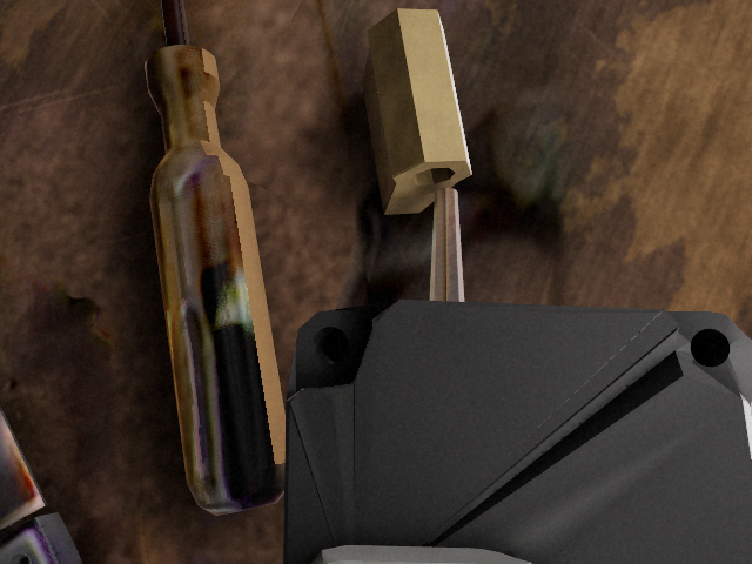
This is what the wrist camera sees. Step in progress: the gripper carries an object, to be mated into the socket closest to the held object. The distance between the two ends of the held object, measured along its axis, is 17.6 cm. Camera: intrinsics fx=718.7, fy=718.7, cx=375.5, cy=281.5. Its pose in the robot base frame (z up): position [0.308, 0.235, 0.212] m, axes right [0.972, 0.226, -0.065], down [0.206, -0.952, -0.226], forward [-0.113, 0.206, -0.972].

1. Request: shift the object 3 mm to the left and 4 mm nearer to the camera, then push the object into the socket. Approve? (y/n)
No. Swing the object's tail end 10° to the right, pivoting on its leading end. Then make that move, and slide it straight in.
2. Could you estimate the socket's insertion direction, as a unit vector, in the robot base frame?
[-0.37, 0.93, 0.00]
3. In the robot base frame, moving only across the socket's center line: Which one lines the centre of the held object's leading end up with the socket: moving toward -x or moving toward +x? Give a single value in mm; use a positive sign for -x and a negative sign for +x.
3
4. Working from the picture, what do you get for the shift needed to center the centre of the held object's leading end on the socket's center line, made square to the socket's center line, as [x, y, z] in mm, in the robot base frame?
[-2.8, -1.1, 3.5]
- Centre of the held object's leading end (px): [446, 191]
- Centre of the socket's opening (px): [432, 176]
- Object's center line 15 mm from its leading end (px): [446, 246]
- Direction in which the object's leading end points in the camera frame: [0.02, -0.98, 0.21]
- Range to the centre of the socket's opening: 19.1 cm
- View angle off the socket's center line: 69°
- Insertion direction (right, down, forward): [-0.15, -0.96, 0.23]
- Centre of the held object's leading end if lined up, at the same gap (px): [435, 189]
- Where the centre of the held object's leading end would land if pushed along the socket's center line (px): [443, 179]
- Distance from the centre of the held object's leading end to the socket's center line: 5 mm
